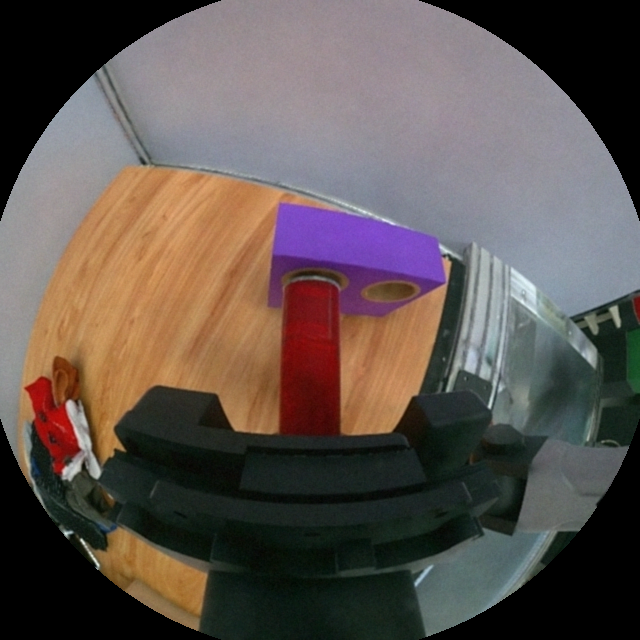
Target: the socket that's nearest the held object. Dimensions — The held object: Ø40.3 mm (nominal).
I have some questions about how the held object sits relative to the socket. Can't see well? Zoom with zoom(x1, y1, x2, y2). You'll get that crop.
zoom(210, 220, 450, 460)
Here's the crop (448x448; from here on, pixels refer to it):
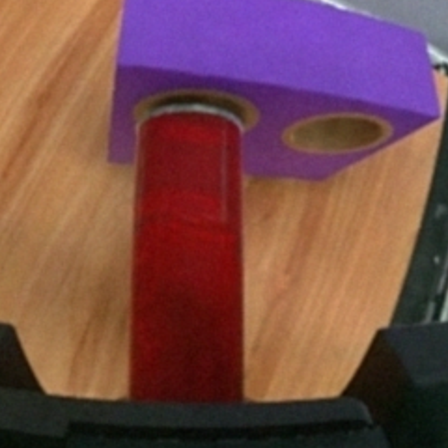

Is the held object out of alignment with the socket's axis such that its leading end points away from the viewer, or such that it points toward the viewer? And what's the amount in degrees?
away, 3°

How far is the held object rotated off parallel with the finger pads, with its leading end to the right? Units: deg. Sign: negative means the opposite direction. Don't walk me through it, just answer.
0
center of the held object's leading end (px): [189, 128]
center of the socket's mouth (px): [195, 117]
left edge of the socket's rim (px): [143, 116]
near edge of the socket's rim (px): [197, 94]
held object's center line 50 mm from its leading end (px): [187, 261]
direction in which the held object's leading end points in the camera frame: [0.01, -0.96, 0.29]
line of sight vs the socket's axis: 67°

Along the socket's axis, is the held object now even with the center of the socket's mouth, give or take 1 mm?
no
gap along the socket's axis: 6.7 mm
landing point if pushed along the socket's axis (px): [190, 112]
